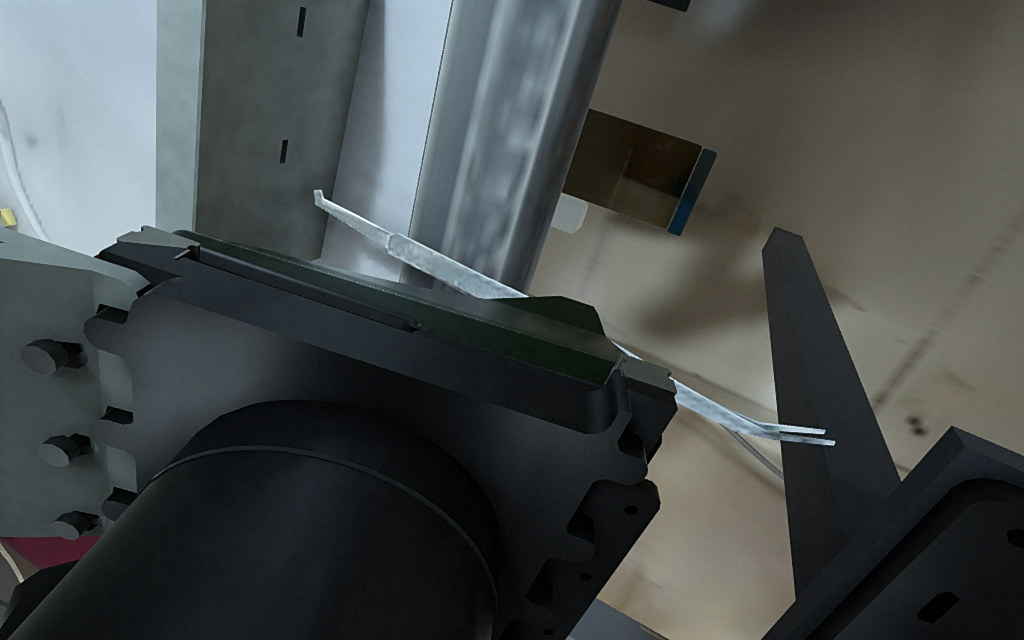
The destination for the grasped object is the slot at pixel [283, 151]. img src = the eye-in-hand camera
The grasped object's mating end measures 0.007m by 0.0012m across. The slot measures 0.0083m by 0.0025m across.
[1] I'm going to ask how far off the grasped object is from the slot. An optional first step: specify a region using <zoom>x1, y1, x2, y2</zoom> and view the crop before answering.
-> <zoom>240, 120, 420, 300</zoom>
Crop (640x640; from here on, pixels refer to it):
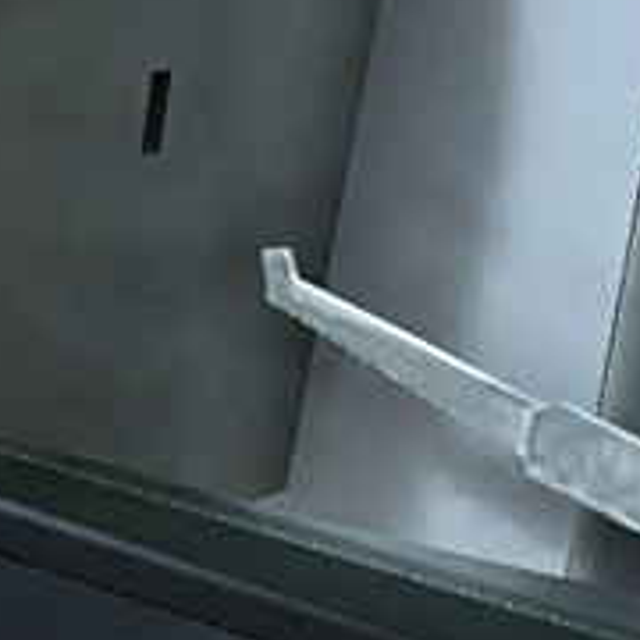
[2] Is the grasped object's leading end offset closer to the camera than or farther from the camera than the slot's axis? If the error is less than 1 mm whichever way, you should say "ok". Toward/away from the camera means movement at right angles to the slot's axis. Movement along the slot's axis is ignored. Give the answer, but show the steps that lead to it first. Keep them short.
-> Leading end at (263,268), slot at (156,113)
Gap along the axis ≈ 2.3 mm
Pushed straight in, it lands at (246,258)
Its miss has a component of 147.9 px farther from the camera
Scale that way ≈ 6.59 px/mm
Offset = 147.9 / 6.59 = 22.4 mm
Final answer: Farther
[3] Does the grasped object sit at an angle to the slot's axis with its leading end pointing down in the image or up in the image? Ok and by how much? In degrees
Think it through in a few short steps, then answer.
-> Leading end at (263,268)
30 mm back along its center line: (496,389)
If it were straight, that would be at (490,397)
The difference has a component of 9.2 px up in the image
At about 9.63 px/mm, that's 9.2 / 9.63 = 1.0 mm
Its rear end leans asin(1.0 / 30) = 2° that way, so its leading end points down in the image
Final answer: 2° down
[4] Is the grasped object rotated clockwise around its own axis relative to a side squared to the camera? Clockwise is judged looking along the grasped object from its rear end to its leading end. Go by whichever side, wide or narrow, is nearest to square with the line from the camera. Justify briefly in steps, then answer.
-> Across its leading end, its midline runs from (259,293) to (267,242)
Square to the camera, that would run from (251,292) to (275,243)
So it's rolled about 28° counterclockwise
Final answer: No
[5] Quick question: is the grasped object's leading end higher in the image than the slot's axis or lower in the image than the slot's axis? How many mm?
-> 8.3 mm lower
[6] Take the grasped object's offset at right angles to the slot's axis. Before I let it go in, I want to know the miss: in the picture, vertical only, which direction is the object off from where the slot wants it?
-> Down
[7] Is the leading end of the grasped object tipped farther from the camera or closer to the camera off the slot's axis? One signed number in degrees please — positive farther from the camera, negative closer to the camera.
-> -1
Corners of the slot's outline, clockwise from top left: (151,71), (171,69), (160,152), (140,155)
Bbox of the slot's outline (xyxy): [140, 69, 171, 155]
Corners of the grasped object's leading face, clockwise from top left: (263,243), (271,242), (263,292), (255,294)
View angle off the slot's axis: 52°
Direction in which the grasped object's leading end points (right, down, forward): [-0.87, -0.46, 0.17]
